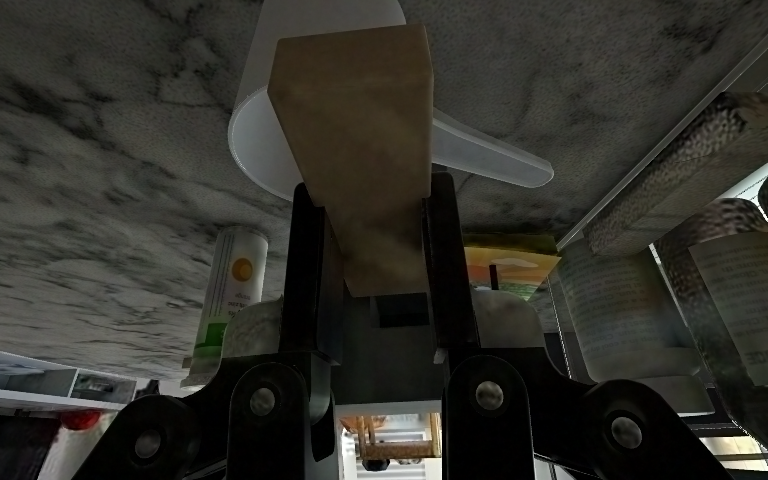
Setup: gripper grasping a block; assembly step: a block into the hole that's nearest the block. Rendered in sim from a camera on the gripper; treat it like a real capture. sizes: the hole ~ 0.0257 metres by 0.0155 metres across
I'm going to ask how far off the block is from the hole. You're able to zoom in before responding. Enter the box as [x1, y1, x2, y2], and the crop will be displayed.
[200, 0, 580, 380]
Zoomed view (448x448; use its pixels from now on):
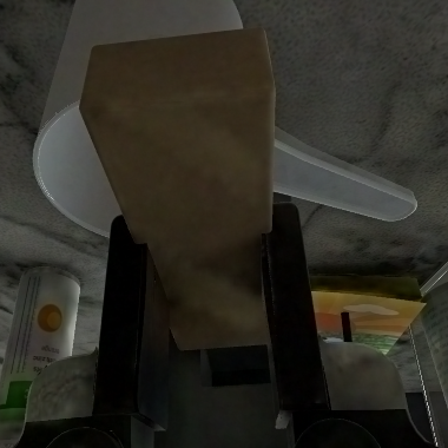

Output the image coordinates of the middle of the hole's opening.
(246, 357)

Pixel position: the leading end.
(222, 324)

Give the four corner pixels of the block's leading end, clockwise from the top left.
(179, 305), (264, 298), (269, 345), (178, 351)

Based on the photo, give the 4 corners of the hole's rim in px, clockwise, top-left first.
(200, 334), (288, 328), (295, 381), (201, 387)

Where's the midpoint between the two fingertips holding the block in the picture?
(208, 234)

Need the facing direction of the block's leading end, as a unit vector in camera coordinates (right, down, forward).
[0.09, 0.53, 0.84]

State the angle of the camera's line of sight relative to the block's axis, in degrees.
27°

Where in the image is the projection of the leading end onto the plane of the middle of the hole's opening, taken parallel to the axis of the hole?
(224, 334)

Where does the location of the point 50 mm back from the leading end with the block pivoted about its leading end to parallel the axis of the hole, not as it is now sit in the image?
(202, 211)

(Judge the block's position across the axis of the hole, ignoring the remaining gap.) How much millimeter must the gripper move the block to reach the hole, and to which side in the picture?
5 mm to the right

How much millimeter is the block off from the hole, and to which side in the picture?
5 mm to the left

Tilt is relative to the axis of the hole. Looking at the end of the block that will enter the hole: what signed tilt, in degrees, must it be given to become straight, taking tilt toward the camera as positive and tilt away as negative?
-3°

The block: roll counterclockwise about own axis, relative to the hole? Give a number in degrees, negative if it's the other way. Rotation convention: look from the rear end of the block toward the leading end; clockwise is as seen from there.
0

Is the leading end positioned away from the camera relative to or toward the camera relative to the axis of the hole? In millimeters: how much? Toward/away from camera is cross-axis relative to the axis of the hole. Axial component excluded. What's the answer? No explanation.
Away, 8 mm

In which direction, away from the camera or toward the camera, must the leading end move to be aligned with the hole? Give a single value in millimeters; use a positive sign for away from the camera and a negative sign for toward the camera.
-8

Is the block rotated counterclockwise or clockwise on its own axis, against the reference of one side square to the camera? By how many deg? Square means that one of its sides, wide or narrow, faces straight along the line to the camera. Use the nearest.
Clockwise, 7°

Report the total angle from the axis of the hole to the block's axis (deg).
3°
